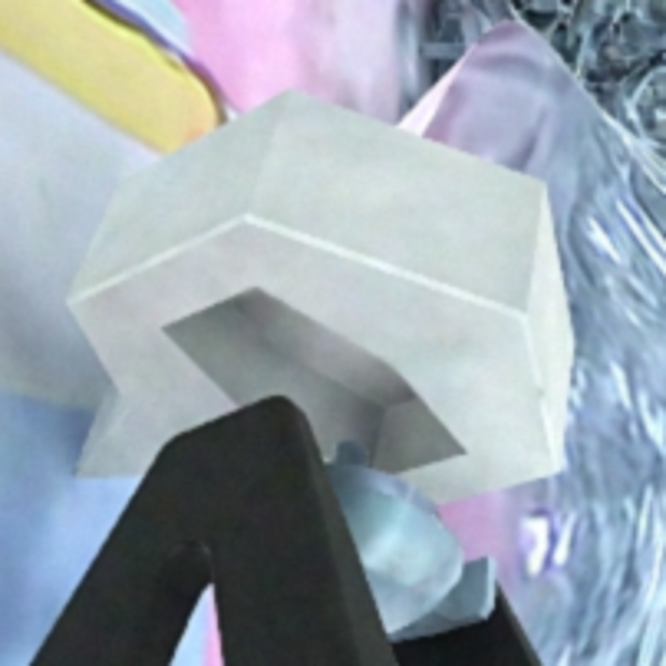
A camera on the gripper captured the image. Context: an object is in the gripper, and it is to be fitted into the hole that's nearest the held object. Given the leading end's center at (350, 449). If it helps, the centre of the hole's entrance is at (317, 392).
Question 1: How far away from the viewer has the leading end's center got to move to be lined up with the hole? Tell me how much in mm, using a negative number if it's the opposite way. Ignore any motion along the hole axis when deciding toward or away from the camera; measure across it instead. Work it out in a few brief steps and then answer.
Leading end at (350, 449), hole at (317, 392)
Gap along the axis ≈ 7.3 mm
Pushed straight in, it lands at (364, 390)
Its miss has a component of 13.4 px toward the viewer
Scale that way ≈ 4.87 px/mm
Offset = 13.4 / 4.87 = 2.8 mm
So: 2.8

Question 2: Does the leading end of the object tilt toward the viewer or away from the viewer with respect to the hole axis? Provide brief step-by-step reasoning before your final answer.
If it were straight, the object would be seen about 61° from end-on
It's seen about 59° from end-on
Its rear end leans 61 - 59 = 2° toward the viewer, so its leading end points away from the viewer
So: Away

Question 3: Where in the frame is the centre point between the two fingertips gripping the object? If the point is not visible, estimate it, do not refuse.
(338, 505)

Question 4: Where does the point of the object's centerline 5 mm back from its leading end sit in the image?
(345, 493)

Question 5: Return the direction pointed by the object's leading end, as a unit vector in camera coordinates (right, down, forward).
[0.08, -0.67, 0.74]

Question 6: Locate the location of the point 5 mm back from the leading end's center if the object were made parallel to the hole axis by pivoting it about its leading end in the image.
(340, 493)

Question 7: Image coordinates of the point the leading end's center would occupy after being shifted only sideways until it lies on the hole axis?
(301, 450)
